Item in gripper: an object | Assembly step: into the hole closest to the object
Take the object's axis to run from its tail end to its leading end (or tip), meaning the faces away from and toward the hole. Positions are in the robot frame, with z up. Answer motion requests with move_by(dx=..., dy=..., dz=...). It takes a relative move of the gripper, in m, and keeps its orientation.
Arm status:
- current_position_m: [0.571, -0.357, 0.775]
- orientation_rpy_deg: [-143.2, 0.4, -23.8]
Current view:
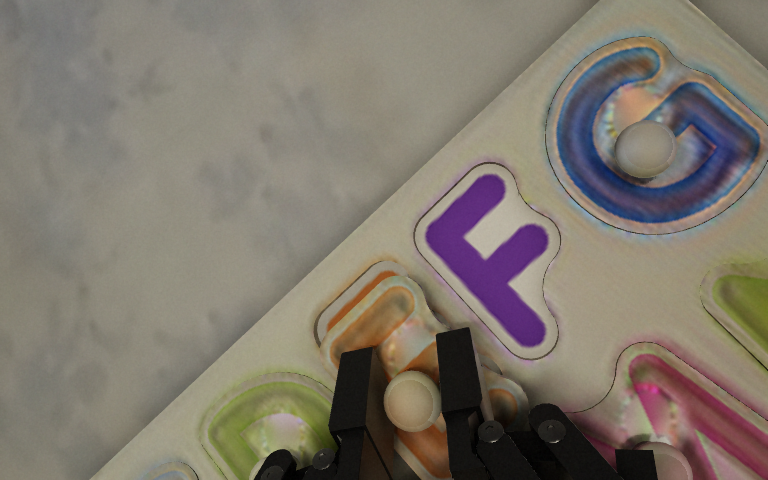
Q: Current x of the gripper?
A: 0.571 m
